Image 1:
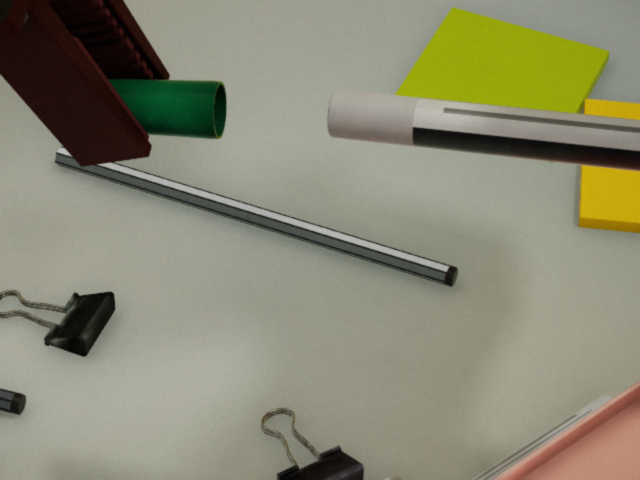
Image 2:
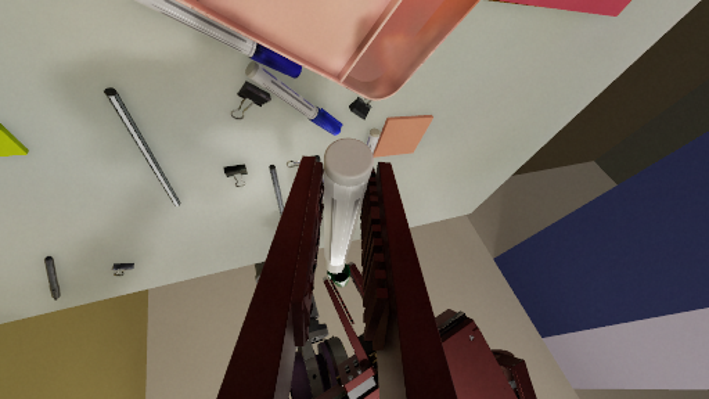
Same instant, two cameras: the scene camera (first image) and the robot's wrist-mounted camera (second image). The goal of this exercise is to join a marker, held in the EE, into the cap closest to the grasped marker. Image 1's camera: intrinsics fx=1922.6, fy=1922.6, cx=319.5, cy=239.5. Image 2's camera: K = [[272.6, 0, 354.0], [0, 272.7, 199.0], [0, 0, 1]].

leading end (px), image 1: (332, 113)
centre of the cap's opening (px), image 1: (220, 110)
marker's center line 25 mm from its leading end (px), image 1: (421, 122)
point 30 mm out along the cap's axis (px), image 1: (326, 115)
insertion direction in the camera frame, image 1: [-0.98, -0.05, 0.17]
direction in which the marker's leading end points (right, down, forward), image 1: [-0.97, -0.12, 0.23]
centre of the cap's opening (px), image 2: (339, 271)
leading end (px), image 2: (334, 263)
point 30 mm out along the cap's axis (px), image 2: (338, 264)
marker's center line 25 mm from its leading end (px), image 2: (336, 253)
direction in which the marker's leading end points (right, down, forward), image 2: [-0.10, 0.44, 0.89]
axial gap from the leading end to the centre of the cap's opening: 31.2 mm
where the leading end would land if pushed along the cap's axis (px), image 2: (336, 271)
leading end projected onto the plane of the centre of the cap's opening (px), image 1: (222, 108)

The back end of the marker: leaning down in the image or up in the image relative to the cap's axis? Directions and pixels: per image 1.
down

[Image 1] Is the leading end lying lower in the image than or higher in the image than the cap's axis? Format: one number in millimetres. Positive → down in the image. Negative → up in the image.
-0.6

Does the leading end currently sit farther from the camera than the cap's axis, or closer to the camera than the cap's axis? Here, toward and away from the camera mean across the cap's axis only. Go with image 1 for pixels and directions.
farther

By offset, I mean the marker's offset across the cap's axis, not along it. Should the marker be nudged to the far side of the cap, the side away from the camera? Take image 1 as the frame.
No

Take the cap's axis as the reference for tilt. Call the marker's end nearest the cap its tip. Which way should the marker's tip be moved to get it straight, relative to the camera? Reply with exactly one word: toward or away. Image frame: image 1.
toward

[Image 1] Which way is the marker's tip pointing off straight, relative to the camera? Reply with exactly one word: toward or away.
away

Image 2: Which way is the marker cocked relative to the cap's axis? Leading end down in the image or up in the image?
down

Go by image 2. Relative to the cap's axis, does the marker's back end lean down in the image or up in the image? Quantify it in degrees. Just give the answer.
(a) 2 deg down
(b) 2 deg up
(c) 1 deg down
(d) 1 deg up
b
